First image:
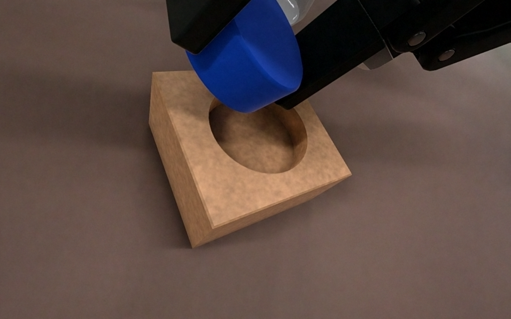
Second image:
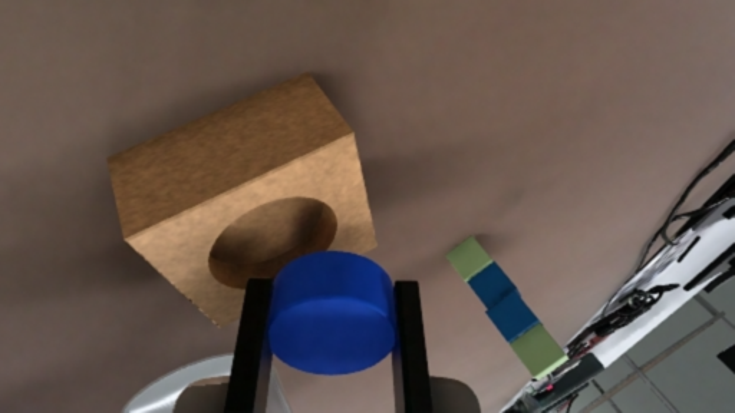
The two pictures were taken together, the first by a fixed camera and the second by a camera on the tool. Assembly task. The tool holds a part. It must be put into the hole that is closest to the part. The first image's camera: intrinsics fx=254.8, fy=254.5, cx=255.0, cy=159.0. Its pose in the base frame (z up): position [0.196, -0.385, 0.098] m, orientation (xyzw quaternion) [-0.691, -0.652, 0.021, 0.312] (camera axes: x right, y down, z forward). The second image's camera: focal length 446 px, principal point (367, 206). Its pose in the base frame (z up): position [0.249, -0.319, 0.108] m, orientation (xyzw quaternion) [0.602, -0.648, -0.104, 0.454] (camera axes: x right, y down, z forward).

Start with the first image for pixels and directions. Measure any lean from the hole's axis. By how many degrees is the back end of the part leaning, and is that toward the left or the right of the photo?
27°, toward the right.
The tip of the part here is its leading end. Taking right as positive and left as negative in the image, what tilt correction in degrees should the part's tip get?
27°
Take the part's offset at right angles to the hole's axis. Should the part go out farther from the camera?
No
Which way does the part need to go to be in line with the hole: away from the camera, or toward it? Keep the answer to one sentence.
It needs to go toward the camera.
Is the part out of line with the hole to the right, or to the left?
left
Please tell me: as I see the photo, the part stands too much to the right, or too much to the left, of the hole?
Too much to the left
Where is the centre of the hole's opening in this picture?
(261, 125)
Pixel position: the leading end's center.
(229, 58)
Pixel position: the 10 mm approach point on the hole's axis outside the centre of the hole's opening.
(273, 108)
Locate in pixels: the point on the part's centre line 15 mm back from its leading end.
(265, 33)
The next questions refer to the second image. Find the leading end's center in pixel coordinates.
(333, 294)
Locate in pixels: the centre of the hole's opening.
(276, 246)
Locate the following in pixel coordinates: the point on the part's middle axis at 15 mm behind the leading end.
(332, 334)
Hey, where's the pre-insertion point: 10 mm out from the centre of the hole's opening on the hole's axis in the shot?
(289, 272)
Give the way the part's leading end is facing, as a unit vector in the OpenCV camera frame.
[-0.03, -0.62, 0.78]
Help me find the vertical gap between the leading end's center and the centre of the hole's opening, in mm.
12.1 mm
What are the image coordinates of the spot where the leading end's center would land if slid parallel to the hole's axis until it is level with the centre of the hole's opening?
(317, 265)
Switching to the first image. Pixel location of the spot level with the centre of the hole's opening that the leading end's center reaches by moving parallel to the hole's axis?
(219, 84)
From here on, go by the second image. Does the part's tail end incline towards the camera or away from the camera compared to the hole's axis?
towards
